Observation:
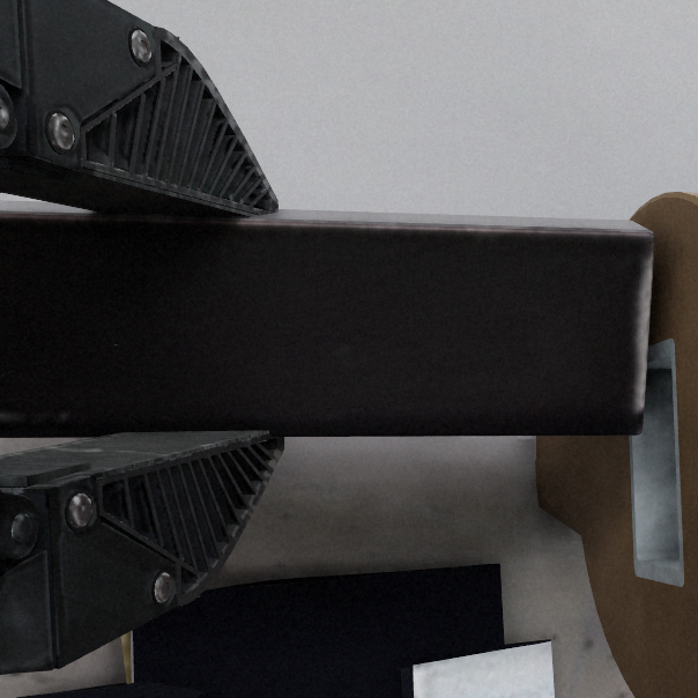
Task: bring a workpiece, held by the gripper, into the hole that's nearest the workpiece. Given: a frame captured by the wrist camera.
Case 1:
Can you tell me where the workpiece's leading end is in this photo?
(639, 326)
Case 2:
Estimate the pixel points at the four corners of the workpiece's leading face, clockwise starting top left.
(634, 219), (656, 230), (643, 437), (624, 406)
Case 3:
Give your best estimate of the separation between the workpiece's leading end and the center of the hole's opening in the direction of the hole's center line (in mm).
2.9 mm
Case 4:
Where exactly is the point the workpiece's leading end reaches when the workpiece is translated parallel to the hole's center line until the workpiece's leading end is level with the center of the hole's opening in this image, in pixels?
(652, 326)
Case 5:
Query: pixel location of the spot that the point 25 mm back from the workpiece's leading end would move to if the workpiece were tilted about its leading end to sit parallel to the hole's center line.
(521, 324)
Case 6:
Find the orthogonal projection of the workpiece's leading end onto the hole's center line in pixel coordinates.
(640, 463)
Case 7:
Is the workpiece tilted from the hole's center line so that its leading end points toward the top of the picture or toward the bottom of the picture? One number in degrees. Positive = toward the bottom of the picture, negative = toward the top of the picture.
1
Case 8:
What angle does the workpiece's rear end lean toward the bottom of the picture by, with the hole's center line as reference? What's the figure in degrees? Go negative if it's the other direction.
-1
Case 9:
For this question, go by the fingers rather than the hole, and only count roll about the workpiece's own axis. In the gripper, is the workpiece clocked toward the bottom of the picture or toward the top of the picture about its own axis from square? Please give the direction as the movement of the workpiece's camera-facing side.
Down
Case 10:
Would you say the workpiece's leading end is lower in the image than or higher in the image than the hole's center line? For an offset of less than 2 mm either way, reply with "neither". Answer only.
Higher
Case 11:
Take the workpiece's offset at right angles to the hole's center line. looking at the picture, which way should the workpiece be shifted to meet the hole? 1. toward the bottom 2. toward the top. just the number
1
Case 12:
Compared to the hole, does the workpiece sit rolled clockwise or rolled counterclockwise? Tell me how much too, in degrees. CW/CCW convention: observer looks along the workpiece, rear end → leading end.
Clockwise, 21 degrees
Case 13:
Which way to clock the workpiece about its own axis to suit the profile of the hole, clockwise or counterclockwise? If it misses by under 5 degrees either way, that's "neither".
Counterclockwise
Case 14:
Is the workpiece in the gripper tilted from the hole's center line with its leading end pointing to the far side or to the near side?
Near side
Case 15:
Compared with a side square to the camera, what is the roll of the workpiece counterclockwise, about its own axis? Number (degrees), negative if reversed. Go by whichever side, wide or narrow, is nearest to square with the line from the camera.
-11
